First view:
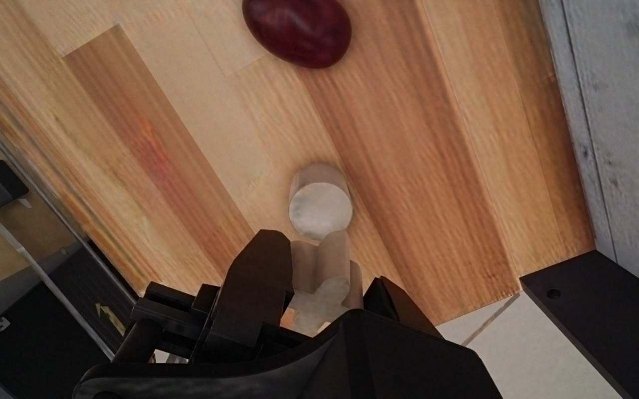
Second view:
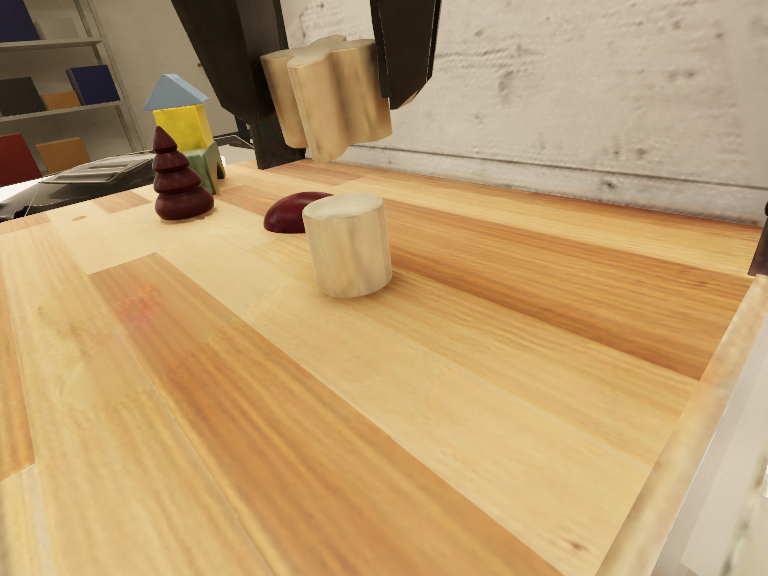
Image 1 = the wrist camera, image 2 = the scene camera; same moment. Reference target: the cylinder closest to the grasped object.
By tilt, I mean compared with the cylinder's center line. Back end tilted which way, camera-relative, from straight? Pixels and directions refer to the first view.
Away from the camera.
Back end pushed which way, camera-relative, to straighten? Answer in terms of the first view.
Toward the camera.
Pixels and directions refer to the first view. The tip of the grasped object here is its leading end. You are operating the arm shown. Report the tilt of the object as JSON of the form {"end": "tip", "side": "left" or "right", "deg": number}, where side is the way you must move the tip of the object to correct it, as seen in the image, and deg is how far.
{"end": "tip", "side": "left", "deg": 6}
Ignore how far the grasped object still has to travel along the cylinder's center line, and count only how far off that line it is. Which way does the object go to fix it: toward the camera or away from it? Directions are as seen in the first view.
Toward the camera, 9.9 mm.
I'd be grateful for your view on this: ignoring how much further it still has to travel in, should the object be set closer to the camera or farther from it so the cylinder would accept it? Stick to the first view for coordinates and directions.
closer
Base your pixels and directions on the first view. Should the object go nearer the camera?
Yes
